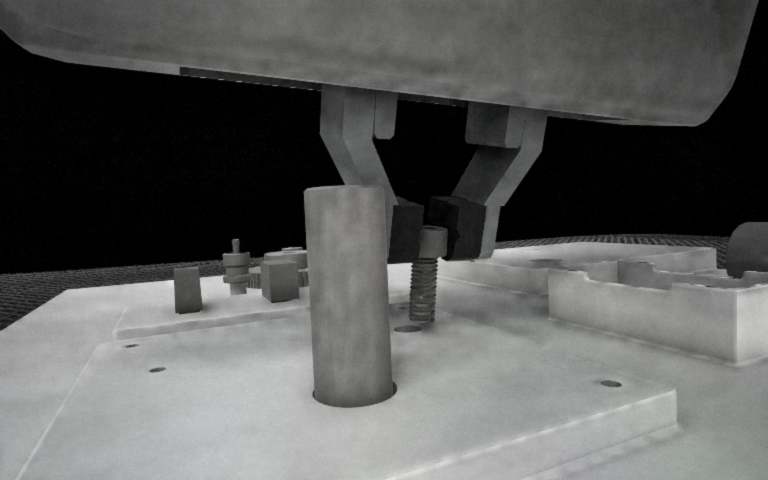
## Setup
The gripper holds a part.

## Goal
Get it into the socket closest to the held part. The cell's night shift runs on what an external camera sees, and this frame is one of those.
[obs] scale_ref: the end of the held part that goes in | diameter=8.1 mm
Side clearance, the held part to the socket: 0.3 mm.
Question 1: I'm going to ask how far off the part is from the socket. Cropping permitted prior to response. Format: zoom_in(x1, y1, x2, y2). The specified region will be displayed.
zoom_in(360, 220, 500, 360)
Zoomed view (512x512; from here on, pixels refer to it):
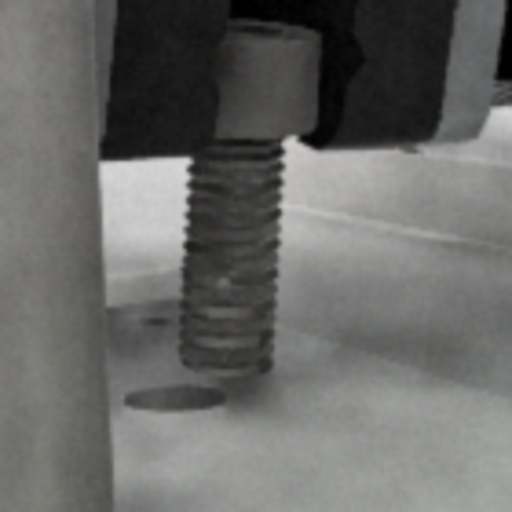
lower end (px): (225, 361)
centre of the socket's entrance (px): (175, 397)
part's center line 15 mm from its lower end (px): (234, 188)
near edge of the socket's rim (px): (175, 410)
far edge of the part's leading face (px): (224, 346)
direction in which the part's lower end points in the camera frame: [-0.04, 0.99, 0.15]
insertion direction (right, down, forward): [0.04, 1.00, 0.06]
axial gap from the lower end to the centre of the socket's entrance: 0.003 m
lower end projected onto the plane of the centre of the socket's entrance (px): (226, 395)
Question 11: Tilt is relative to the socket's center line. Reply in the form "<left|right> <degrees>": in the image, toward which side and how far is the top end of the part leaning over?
right 5
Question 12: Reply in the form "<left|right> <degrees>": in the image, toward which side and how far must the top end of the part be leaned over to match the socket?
left 5
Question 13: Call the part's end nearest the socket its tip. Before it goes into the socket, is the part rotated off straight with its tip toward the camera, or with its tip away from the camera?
It's rotated with its tip away from the camera.
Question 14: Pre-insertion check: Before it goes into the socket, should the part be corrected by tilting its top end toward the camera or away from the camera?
Its top end should be tilted 5° away from the camera.
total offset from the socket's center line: 0.004 m
